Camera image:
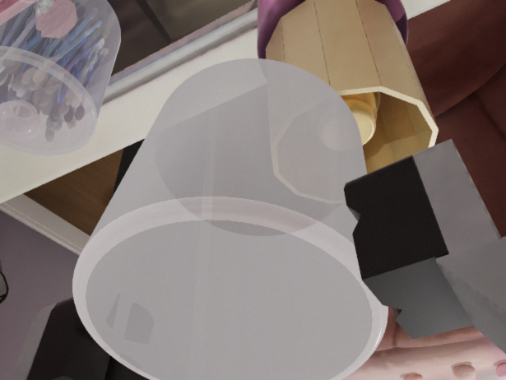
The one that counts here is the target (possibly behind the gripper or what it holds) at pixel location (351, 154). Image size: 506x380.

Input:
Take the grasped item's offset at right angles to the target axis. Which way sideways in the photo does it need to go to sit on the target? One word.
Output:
right
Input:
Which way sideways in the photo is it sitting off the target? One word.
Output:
left
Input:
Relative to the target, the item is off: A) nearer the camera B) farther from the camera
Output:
A
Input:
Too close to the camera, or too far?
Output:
Too close.
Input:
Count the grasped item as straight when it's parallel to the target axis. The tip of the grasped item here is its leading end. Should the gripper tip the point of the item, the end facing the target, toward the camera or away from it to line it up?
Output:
Toward the camera
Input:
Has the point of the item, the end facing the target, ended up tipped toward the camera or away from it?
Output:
Away from it
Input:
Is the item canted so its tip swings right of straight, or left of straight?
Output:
Right
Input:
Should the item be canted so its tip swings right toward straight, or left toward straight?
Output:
Left
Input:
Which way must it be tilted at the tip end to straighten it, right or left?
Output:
left
